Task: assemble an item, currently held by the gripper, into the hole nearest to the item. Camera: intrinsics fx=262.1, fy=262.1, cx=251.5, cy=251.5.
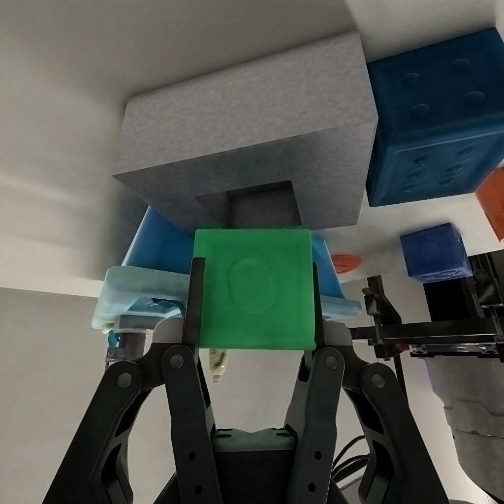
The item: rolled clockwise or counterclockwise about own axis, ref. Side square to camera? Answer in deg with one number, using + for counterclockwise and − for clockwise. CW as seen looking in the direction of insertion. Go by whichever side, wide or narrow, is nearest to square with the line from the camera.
2
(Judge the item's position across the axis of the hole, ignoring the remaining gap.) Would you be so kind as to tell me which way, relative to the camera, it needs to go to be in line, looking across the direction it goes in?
Away from the camera
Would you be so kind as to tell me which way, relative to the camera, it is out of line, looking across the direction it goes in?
Toward the camera
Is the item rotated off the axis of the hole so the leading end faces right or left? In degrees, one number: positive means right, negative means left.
1
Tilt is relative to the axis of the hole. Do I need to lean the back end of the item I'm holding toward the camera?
Yes.
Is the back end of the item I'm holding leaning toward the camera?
No.
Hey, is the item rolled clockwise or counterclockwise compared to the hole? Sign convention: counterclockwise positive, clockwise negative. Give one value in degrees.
-14
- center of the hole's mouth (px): [253, 212]
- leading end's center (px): [254, 245]
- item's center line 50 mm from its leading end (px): [253, 338]
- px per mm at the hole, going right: 1.6
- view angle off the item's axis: 72°
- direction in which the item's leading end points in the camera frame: [0.02, -0.96, 0.28]
